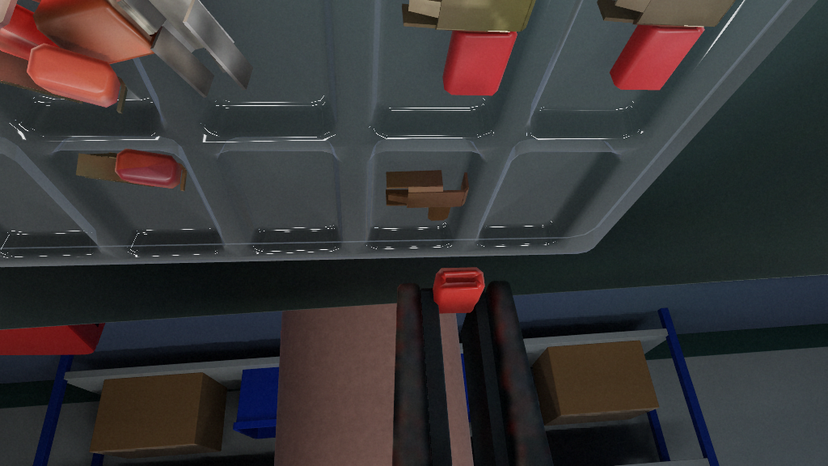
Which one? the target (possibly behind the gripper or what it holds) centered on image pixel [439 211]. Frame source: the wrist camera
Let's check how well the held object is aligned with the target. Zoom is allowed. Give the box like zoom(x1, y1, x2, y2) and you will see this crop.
zoom(320, 130, 560, 370)
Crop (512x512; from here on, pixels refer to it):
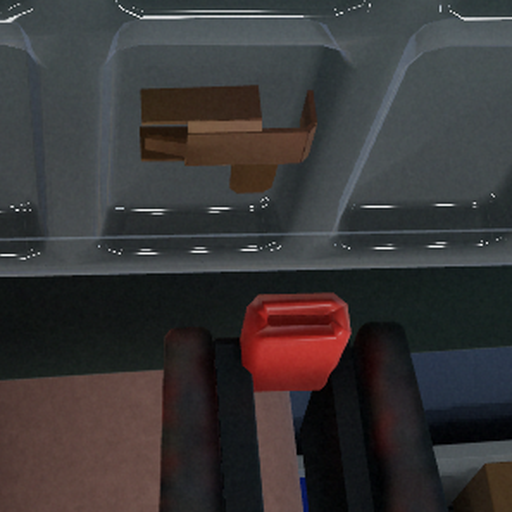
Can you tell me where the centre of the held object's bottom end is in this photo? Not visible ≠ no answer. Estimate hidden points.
(288, 320)
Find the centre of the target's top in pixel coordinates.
(253, 173)
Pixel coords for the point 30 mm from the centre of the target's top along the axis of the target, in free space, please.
(288, 481)
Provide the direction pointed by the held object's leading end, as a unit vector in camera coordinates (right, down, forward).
[-0.05, -0.88, 0.47]
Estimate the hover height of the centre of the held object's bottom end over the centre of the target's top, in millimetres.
18.2 mm
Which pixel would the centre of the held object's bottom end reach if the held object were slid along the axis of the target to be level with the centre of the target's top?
(265, 136)
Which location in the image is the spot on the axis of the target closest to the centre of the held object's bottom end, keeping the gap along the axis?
(273, 349)
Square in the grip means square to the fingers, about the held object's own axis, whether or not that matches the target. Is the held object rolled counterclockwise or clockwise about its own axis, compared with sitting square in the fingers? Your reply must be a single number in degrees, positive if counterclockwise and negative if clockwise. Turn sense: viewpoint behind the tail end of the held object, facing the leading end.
-1
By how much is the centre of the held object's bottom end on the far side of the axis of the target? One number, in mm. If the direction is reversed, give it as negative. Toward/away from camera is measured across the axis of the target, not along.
-6.3
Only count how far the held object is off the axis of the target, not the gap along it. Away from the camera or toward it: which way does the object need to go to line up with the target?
away
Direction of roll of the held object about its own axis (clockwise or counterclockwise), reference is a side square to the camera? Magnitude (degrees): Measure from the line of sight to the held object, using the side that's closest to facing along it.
Clockwise, 9°
